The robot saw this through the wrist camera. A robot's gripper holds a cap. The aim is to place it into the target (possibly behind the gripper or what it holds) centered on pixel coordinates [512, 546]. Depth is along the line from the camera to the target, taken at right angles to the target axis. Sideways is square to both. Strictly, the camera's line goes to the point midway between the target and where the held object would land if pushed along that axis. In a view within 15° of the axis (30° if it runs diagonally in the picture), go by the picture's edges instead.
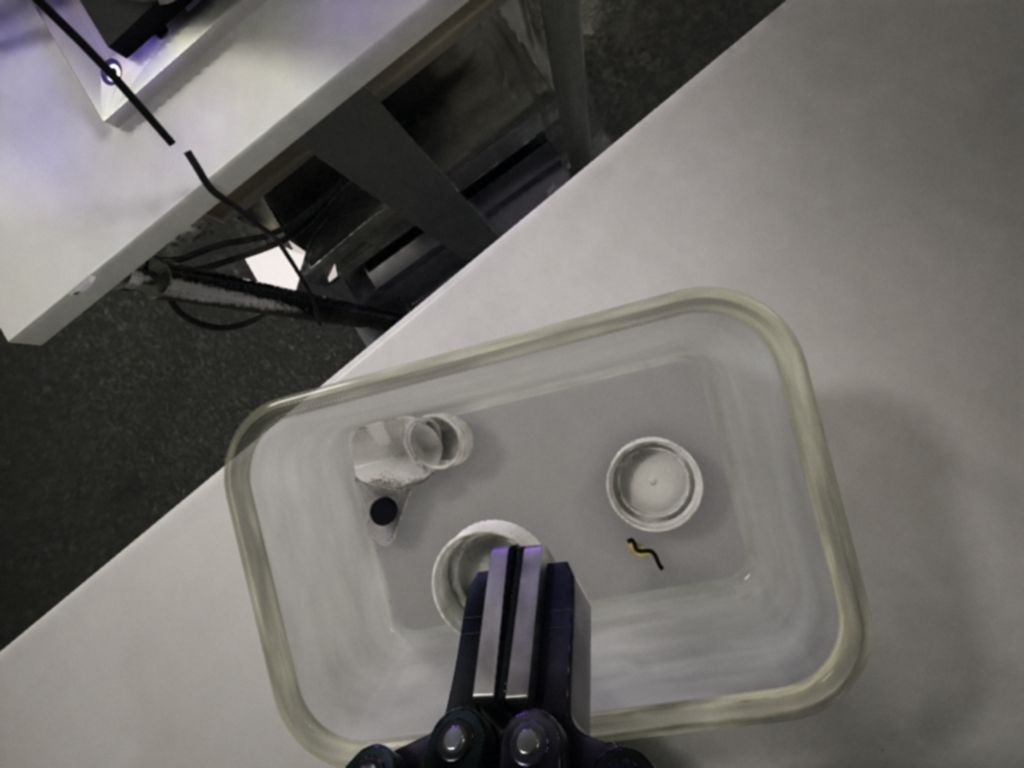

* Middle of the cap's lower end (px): [498, 574]
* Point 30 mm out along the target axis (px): [487, 588]
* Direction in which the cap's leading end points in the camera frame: [0.23, -0.07, 0.97]
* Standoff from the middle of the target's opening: 3 mm
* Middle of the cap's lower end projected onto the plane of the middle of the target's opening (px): [500, 570]

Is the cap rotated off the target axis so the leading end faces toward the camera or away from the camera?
Toward

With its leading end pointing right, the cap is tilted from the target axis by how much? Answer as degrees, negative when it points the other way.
1

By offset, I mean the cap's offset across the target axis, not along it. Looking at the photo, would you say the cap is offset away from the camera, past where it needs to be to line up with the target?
Yes

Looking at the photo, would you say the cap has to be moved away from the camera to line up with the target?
No
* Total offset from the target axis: 8 mm
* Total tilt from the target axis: 3°
